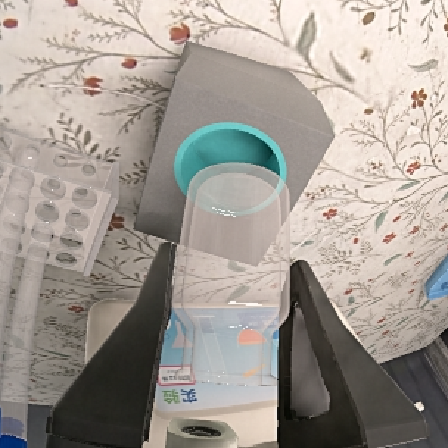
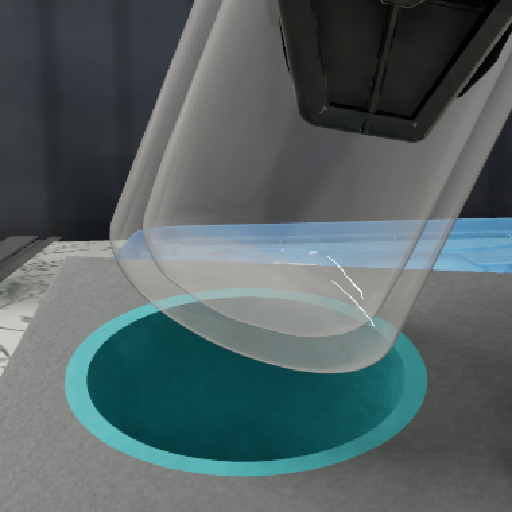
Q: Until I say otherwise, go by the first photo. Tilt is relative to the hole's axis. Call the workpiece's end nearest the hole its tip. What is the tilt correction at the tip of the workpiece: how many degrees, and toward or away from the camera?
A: 23° away from the camera
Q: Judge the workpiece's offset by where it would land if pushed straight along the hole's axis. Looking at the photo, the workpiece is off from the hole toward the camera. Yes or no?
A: No
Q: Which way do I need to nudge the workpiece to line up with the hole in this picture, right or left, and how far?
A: Left, 4.7 mm
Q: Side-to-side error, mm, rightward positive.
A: 4.7 mm
